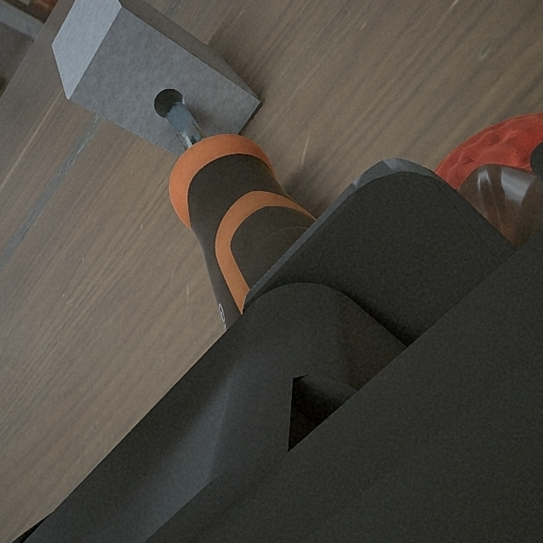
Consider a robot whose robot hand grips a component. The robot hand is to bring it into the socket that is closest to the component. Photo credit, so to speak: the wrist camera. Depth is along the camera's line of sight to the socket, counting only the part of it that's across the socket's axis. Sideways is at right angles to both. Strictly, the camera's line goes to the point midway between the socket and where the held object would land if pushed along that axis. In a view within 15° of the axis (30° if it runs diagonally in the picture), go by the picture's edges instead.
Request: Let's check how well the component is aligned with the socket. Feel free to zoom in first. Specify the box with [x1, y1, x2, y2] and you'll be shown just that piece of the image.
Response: [130, 70, 230, 170]
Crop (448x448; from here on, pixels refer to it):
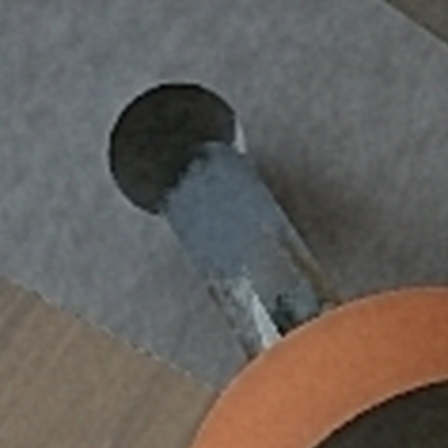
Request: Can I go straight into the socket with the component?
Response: Not yet. Shift the component 3.5 mm closer to the camera. Then push it straight in.
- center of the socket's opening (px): (177, 151)
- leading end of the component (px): (207, 189)
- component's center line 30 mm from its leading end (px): (316, 363)
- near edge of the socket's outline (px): (141, 93)
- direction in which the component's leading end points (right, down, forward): [-0.39, -0.63, 0.68]
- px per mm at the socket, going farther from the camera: 11.7
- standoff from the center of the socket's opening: 1.4 mm
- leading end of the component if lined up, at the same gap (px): (181, 158)
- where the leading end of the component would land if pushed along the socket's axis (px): (203, 182)
